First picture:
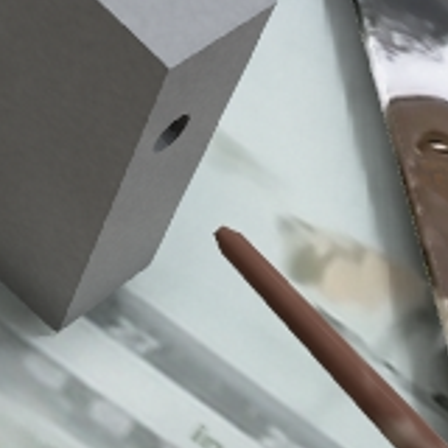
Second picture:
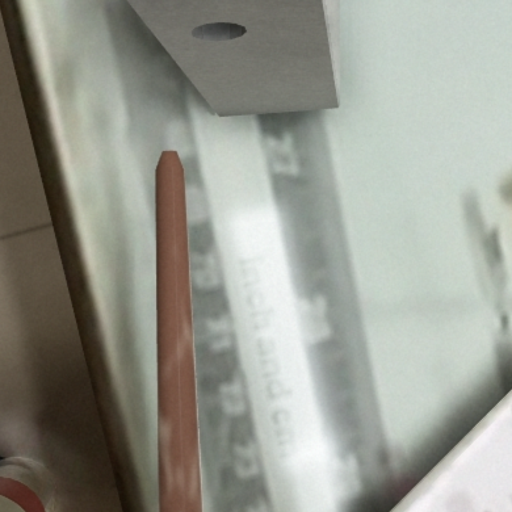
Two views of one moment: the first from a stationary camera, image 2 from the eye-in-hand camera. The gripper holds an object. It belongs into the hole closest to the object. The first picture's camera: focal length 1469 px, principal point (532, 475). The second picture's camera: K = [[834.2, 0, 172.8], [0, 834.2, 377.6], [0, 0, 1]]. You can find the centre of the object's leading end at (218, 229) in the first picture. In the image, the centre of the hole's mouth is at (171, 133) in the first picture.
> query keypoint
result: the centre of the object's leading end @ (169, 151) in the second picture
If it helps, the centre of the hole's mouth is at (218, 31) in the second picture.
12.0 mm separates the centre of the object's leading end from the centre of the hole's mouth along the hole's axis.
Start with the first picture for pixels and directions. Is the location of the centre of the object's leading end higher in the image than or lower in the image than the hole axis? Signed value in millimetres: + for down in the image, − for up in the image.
4.2

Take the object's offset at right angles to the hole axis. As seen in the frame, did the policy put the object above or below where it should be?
Below

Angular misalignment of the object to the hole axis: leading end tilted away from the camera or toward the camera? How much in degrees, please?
Toward, 4 degrees

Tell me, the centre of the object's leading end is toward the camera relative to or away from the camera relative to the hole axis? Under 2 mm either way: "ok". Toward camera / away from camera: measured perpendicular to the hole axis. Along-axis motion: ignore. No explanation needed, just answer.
Toward

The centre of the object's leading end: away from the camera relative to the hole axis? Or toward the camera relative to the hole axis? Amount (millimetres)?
Toward, 3.7 mm

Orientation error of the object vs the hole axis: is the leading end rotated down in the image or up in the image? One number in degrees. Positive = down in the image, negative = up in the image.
-3
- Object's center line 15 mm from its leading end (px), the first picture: (311, 329)
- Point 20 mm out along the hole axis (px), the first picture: (300, 256)
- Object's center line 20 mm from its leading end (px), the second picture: (175, 335)
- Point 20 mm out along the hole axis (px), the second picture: (222, 223)
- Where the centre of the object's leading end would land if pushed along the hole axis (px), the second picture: (166, 35)
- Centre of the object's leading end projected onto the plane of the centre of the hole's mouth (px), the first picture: (138, 154)
